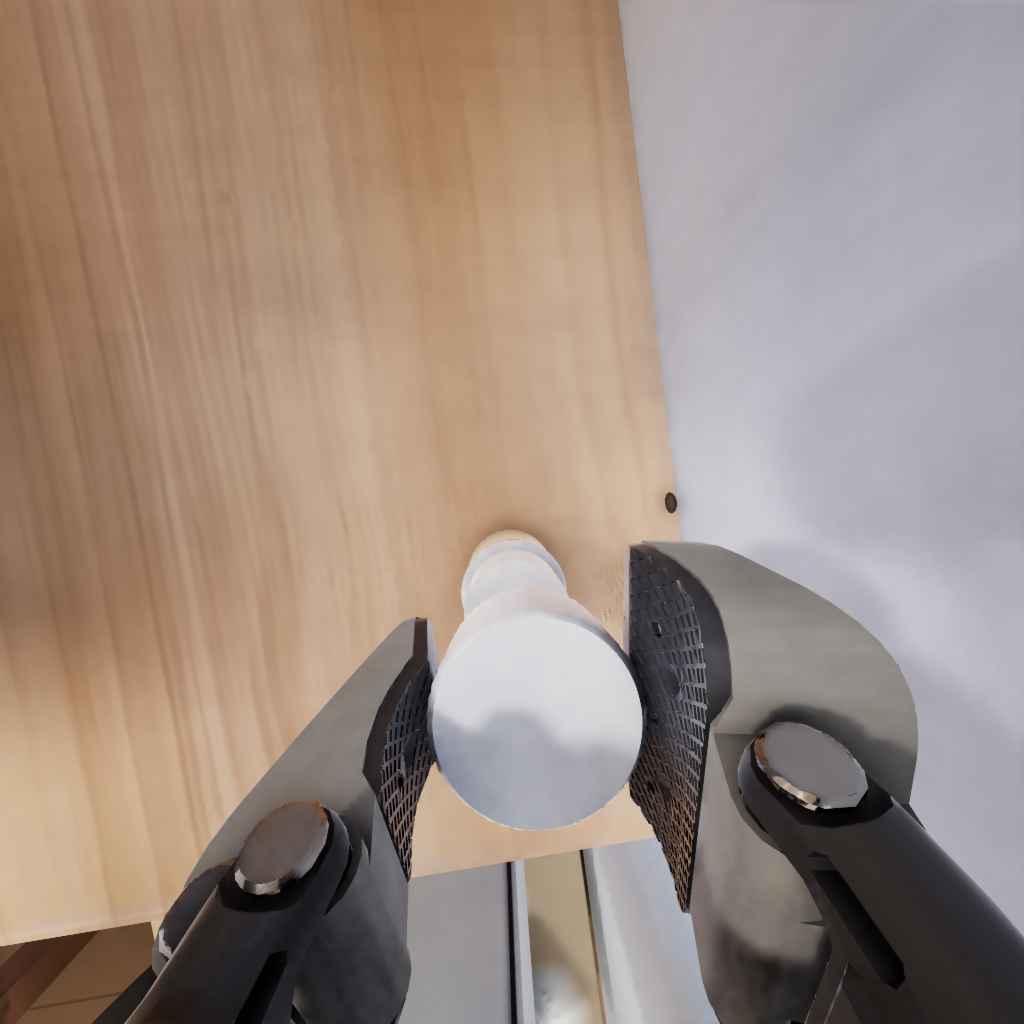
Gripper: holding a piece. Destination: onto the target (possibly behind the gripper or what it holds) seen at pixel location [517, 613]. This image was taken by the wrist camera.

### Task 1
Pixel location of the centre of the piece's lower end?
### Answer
(529, 670)

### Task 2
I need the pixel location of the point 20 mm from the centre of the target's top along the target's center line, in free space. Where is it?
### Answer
(522, 637)

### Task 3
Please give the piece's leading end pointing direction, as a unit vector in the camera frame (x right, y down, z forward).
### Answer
[-0.01, 0.02, 1.00]

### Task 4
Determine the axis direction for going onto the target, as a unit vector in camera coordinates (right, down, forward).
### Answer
[-0.04, -0.05, 1.00]

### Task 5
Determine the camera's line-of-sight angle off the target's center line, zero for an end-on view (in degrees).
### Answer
16.9°

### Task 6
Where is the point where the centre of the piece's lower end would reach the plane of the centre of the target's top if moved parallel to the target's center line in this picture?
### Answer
(521, 623)

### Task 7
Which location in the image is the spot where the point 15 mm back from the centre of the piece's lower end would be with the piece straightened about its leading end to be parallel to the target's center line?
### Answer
(536, 705)

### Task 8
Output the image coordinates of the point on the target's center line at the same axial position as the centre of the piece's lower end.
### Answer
(525, 657)

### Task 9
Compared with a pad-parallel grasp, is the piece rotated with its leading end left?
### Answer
Yes

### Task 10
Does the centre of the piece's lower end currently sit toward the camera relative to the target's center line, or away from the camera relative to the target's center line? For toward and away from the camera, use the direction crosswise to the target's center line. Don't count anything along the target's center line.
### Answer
Away

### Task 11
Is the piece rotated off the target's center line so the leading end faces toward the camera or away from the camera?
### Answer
Away

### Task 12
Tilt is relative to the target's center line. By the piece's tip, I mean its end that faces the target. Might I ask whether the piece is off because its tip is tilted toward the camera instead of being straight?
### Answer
No
